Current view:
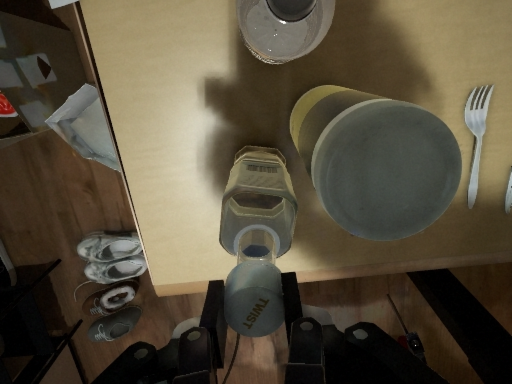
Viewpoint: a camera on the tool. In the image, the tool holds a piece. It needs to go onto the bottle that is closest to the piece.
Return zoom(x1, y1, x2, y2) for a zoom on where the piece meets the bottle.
zoom(180, 180, 330, 330)
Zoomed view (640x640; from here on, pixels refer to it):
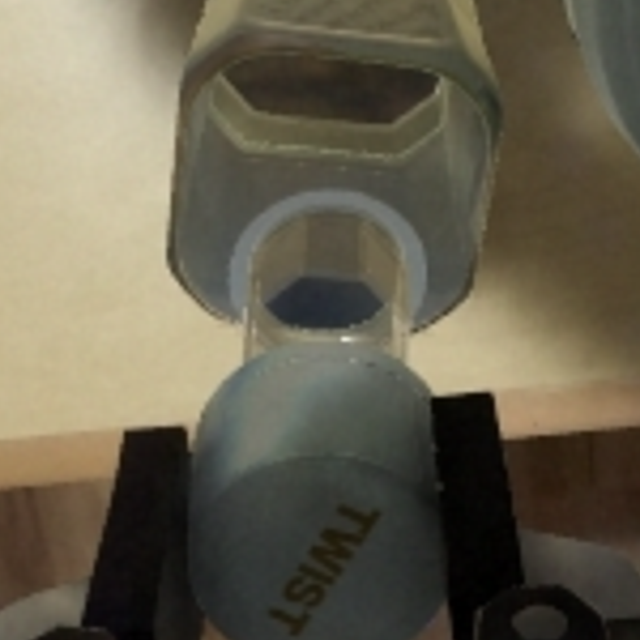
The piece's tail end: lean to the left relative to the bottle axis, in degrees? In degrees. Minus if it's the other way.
0
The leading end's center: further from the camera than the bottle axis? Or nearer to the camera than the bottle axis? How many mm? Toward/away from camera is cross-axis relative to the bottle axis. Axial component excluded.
Nearer, 7.6 mm
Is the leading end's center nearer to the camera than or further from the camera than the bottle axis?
Nearer
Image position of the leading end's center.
[321, 453]
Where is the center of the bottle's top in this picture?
[326, 345]
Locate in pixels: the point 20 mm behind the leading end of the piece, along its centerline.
[319, 559]
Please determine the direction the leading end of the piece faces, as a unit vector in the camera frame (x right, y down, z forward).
[0.01, -0.32, 0.95]
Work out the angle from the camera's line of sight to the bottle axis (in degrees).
31°
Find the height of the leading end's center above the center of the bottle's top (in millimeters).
38.1 mm
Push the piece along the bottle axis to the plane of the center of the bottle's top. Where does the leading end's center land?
[325, 299]
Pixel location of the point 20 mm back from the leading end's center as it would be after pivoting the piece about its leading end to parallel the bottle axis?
[318, 561]
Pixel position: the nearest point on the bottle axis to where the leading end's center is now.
[323, 505]
